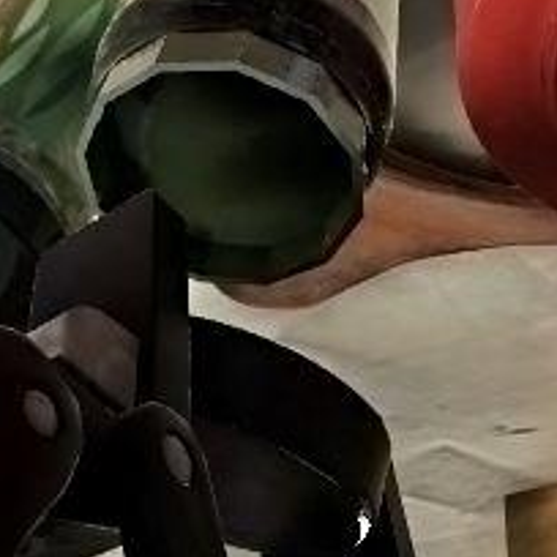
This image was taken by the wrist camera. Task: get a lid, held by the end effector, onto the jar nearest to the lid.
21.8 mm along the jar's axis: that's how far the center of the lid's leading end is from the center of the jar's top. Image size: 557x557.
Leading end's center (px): [217, 404]
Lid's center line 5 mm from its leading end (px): [207, 436]
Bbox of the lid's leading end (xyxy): [60, 306, 392, 487]
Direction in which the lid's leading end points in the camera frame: [0.34, -0.74, 0.57]
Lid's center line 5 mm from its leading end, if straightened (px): [211, 433]
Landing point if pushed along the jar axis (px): [241, 295]

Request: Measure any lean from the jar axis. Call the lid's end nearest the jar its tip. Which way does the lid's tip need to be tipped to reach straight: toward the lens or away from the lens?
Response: Away from the lens, by 11.9°.

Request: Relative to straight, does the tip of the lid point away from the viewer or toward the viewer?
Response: toward

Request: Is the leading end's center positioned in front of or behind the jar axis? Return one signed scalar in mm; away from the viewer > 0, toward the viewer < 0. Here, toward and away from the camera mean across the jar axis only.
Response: 22.2

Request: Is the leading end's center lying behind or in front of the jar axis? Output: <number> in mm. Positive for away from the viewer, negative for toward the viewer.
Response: 22.2

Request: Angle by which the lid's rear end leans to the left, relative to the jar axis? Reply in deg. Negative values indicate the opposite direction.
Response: 4.7

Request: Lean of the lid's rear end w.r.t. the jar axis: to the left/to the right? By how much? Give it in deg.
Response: 4.7° left
